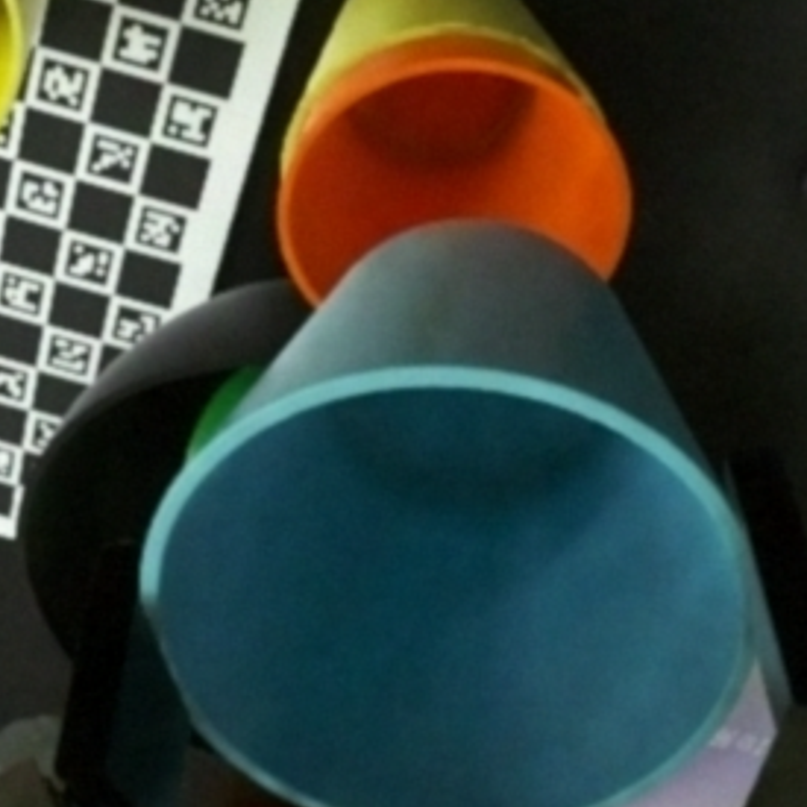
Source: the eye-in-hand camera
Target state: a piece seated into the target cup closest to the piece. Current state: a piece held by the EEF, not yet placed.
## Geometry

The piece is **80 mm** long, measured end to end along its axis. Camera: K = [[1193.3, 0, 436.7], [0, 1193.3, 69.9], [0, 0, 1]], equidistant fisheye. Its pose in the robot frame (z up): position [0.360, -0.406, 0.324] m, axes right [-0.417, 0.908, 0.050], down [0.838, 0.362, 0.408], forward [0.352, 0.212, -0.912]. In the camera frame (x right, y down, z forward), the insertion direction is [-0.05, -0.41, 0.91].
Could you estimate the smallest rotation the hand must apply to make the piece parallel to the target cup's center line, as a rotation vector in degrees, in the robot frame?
[-11, 8, 0]
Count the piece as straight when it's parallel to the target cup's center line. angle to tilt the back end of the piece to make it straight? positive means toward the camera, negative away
-13°
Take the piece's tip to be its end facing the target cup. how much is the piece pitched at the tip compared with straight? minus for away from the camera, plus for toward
-13°
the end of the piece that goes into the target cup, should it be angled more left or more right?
left
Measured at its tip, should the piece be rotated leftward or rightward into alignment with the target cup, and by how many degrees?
Leftward, 5°
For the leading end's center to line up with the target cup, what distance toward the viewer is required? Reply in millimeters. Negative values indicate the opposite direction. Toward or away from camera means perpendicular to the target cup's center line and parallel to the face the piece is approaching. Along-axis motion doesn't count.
0.0
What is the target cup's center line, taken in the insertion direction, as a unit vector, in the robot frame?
[0.00, 0.00, -1.00]
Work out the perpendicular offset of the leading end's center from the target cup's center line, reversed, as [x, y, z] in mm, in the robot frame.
[0.1, -0.1, 0.0]
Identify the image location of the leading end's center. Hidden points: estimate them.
(474, 363)
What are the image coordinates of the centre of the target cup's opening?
(456, 222)
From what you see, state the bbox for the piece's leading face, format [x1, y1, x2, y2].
[320, 217, 630, 494]
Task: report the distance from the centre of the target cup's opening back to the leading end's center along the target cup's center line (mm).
50.3
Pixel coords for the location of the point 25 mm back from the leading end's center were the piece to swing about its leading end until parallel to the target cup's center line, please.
(485, 455)
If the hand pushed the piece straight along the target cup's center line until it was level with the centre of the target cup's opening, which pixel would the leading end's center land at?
(456, 221)
